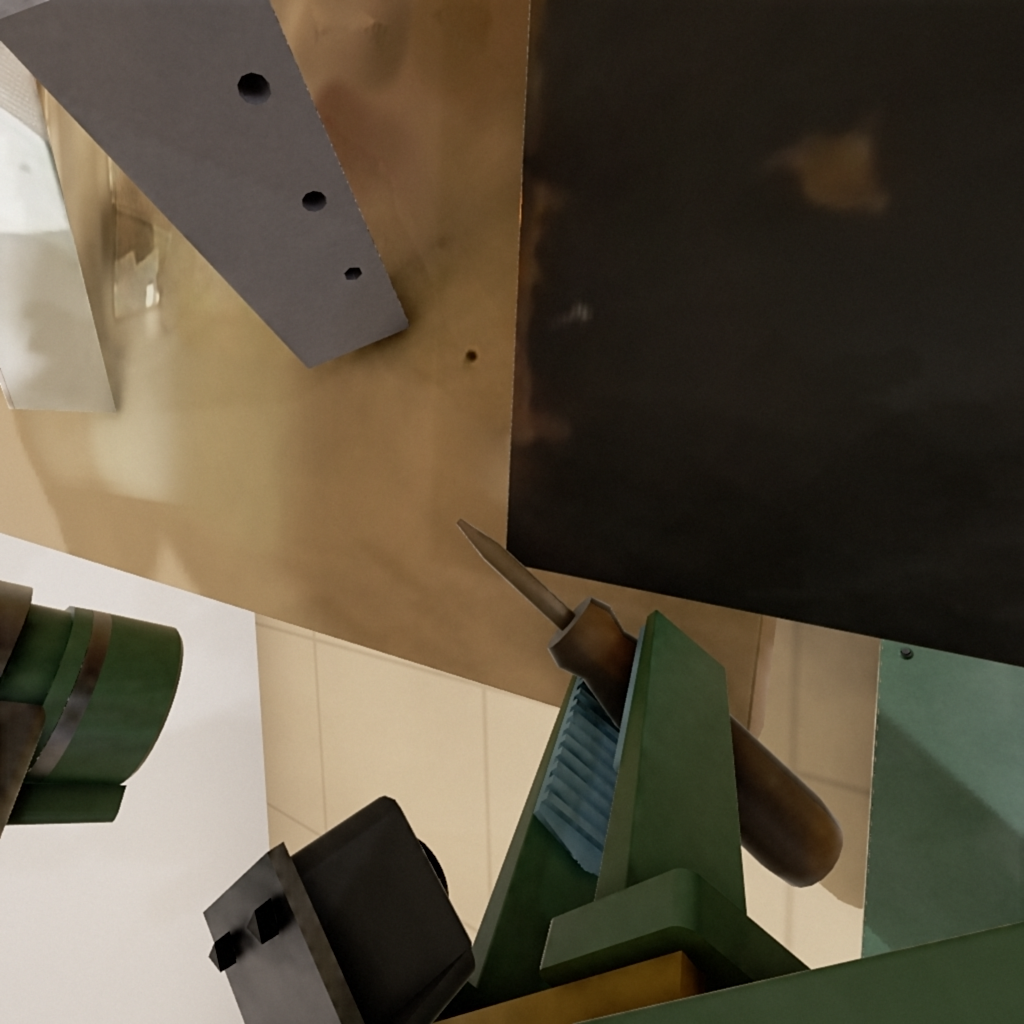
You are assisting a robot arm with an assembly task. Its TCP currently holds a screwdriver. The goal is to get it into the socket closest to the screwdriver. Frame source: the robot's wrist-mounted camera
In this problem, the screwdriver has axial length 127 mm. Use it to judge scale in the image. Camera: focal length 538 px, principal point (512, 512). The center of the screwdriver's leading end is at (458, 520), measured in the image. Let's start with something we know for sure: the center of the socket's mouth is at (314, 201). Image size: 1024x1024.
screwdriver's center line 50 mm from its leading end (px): (596, 648)
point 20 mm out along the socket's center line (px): (337, 257)
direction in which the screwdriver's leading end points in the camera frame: [-0.74, -0.67, 0.06]
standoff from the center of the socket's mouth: 102.5 mm
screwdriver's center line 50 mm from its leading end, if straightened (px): (533, 698)

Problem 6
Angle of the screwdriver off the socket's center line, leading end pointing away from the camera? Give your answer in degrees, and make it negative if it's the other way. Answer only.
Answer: -3

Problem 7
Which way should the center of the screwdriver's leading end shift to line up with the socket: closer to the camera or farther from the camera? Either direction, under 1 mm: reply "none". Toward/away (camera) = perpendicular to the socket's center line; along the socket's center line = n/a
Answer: closer

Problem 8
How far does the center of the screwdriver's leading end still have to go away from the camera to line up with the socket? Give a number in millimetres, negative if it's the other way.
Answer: -6.8

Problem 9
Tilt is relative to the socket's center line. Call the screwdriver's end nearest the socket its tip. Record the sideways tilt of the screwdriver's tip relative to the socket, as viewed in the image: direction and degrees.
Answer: Left, 24°

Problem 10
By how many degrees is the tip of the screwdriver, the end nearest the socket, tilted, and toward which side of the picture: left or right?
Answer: 24° to the left
